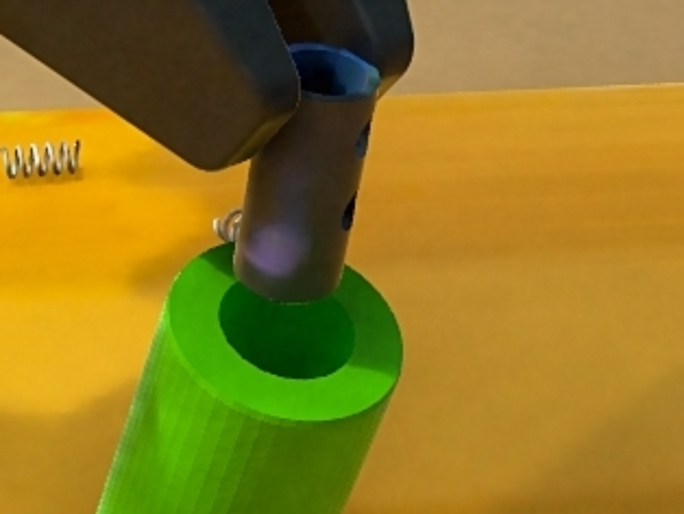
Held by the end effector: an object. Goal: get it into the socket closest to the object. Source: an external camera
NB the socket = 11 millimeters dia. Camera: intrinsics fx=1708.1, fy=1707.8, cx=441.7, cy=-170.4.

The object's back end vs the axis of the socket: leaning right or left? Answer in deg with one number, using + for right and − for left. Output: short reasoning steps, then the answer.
Leading end at (286, 272)
10 mm back along its center line: (307, 163)
If it were straight, that would be at (322, 174)
The difference has a component of 18.5 px left
At about 13.29 px/mm, that's 18.5 / 13.29 = 1.4 mm
Its back end leans asin(1.4 / 10) = 8° that way, so its leading end points right
=> -8
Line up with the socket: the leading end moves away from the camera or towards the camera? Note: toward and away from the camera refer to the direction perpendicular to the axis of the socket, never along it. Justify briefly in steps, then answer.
Leading end at (286, 272), socket at (287, 324)
Gap along the axis ≈ 3.8 mm
Pushed straight in, it lands at (273, 308)
Its miss has a component of 10.5 px away from the camera
Scale that way ≈ 9.03 px/mm
Offset = 10.5 / 9.03 = 1.2 mm
=> Towards
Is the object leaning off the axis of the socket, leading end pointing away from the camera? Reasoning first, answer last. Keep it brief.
If it were straight, the object would be seen about 49° from end-on
It's seen about 54° from end-on
Its back end leans 54 - 49 = 5° away from the camera, so its leading end points towards the camera
=> No
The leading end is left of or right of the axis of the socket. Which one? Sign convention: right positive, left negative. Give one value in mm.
-1.5
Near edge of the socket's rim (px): (269, 373)
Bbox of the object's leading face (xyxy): [232, 239, 340, 307]
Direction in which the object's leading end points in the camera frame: [-0.18, 0.92, 0.36]
